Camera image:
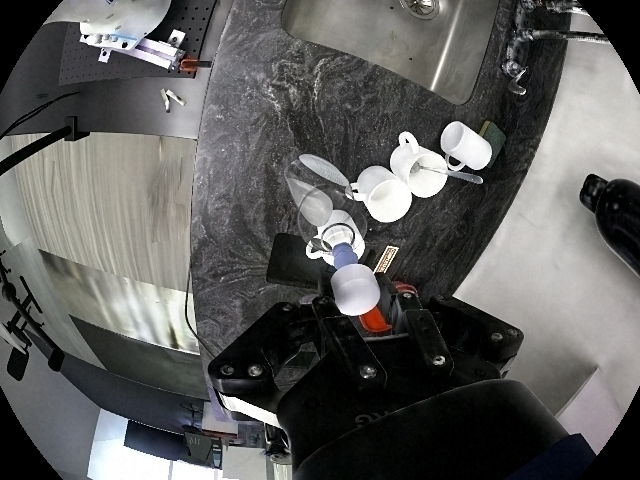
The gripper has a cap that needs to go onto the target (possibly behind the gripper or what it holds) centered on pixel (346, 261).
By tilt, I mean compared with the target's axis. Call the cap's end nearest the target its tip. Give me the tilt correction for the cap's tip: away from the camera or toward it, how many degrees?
Toward the camera, 7°
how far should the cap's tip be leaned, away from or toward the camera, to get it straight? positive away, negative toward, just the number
-7°
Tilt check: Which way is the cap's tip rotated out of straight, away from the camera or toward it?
The tip is rotated 7° away from the camera.
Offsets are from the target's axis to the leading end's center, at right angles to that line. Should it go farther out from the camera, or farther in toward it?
Farther out from the camera, 4.0 mm.
